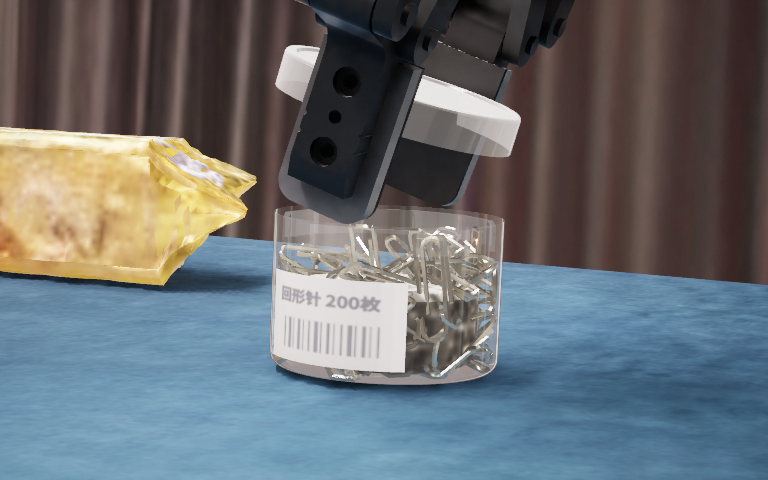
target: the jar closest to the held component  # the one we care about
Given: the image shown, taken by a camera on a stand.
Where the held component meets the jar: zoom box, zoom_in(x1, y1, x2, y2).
zoom_in(110, 0, 550, 440)
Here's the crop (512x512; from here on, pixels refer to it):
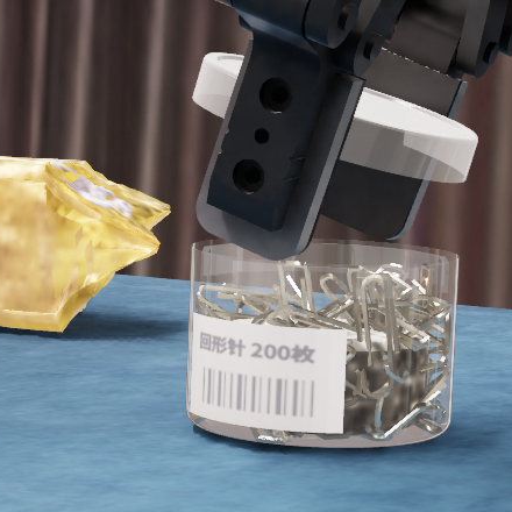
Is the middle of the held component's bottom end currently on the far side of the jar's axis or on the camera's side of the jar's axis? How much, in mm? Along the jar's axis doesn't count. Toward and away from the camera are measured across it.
Hard to tell from this view: somewhere between 2 mm to the camera's side and 8 mm to the far side. I'd look again from closer, or from another side.
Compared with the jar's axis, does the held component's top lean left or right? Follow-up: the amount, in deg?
Right, 14°
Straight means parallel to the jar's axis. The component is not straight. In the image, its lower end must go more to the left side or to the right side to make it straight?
right
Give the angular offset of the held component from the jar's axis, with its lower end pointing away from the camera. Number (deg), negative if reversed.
4
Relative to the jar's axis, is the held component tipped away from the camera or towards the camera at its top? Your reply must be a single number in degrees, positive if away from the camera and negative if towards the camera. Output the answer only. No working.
-4
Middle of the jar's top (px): [325, 254]
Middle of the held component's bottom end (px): [329, 137]
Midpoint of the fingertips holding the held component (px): [307, 223]
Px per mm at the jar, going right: 5.0
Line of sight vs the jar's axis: 84°
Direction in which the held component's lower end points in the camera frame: [-0.29, 0.94, 0.18]
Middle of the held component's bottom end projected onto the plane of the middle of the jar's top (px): [324, 254]
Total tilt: 15°
